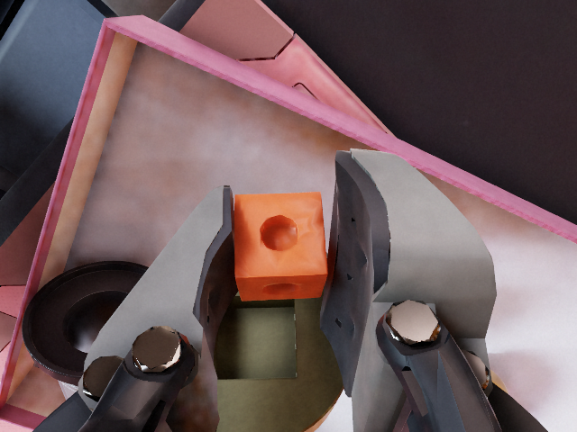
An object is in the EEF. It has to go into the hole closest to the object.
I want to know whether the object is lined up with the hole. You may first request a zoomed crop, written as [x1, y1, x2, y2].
[110, 142, 400, 432]
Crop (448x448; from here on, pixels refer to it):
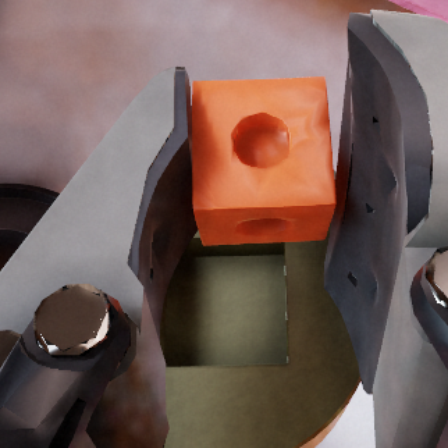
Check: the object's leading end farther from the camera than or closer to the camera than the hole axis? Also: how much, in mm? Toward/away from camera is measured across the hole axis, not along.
Farther, 12.0 mm
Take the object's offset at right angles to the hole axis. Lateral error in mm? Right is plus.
9.4 mm
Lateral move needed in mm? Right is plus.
-9.4 mm
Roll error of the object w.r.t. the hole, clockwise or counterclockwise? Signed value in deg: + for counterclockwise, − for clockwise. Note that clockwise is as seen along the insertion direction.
2
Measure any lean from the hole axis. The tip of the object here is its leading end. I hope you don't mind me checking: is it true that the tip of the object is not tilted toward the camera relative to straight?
Yes
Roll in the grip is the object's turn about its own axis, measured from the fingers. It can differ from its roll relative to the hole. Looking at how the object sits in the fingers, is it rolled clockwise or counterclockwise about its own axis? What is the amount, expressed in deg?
Counterclockwise, 1 degree
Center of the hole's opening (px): (222, 298)
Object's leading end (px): (261, 184)
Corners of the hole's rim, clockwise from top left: (160, 238), (284, 235), (288, 364), (154, 367)
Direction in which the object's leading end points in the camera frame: [-0.02, 0.40, 0.92]
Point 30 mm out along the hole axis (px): (208, 245)
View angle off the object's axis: 19 degrees
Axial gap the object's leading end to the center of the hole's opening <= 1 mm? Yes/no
No
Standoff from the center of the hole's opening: 21.6 mm
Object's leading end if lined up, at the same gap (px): (213, 263)
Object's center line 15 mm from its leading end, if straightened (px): (259, 145)
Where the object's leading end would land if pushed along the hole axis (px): (263, 229)
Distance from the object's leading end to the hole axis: 15.2 mm
